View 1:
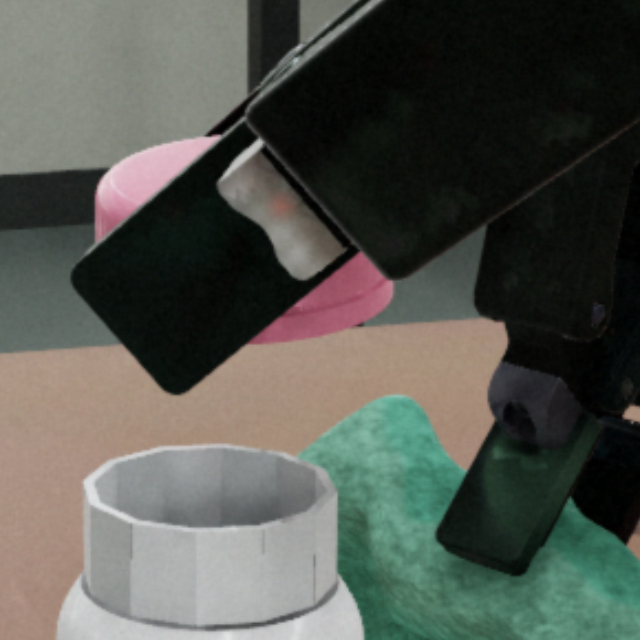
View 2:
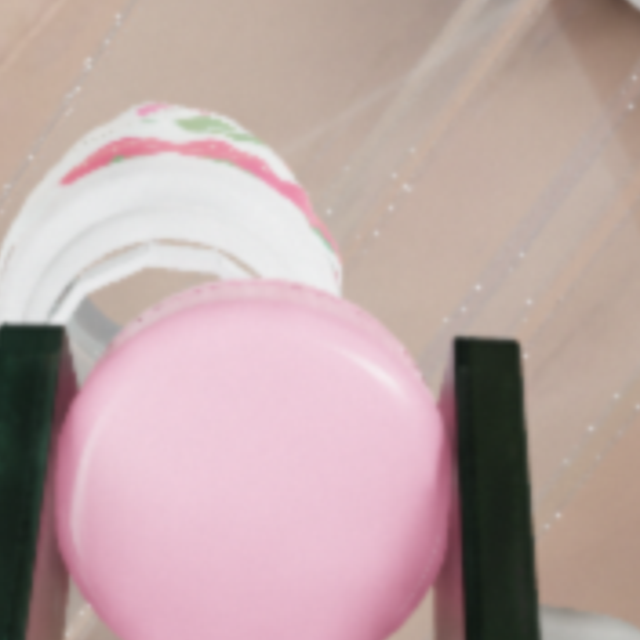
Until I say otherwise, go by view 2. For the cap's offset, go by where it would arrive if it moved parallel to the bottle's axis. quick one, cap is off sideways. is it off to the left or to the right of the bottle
to the right
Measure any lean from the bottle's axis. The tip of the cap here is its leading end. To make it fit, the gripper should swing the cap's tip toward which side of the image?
Left
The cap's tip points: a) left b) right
b
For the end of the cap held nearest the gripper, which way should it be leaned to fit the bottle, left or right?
right
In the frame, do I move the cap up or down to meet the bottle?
up
